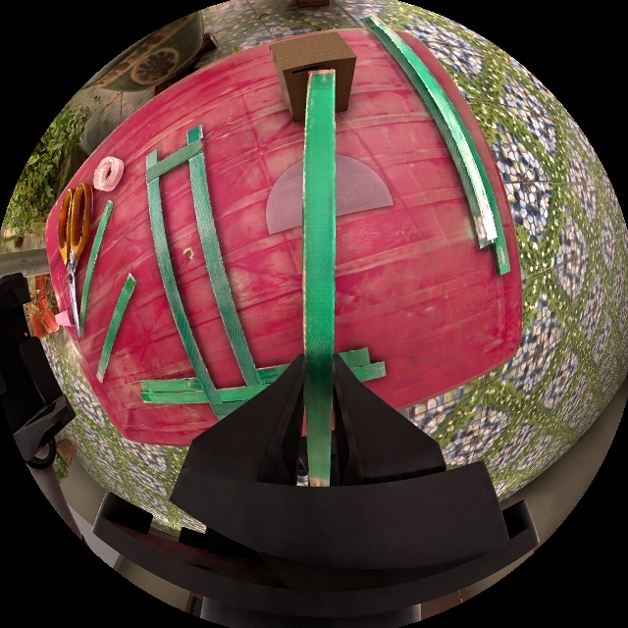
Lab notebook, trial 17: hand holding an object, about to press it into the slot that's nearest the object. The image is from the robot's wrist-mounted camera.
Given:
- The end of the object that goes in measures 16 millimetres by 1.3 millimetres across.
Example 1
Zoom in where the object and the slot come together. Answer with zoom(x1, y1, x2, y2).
zoom(270, 20, 390, 140)
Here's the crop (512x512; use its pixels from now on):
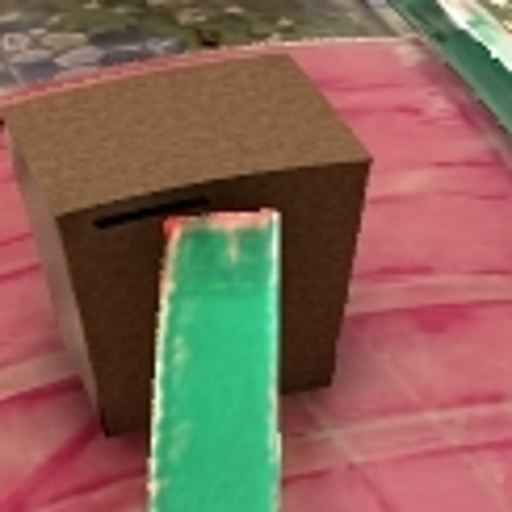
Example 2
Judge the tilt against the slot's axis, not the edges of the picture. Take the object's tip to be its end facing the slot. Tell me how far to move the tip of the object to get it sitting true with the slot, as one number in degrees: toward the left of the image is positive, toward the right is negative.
17°
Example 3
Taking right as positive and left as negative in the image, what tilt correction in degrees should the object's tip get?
-17°
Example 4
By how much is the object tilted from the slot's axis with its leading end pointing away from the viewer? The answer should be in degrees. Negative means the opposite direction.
7
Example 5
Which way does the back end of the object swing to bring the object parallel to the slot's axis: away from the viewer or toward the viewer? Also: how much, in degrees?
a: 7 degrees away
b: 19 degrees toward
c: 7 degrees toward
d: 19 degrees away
a
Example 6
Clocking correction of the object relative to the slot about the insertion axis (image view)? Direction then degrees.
CW 6 deg
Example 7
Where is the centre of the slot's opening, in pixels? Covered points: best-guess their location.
(151, 211)
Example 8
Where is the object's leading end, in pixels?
(221, 215)
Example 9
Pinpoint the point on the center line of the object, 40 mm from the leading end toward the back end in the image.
(226, 405)
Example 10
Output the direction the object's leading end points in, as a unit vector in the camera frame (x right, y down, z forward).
[0.00, -0.97, -0.24]
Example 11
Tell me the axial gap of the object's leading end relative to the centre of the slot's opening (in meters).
0.005 m
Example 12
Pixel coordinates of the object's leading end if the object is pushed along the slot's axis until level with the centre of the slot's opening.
(210, 197)
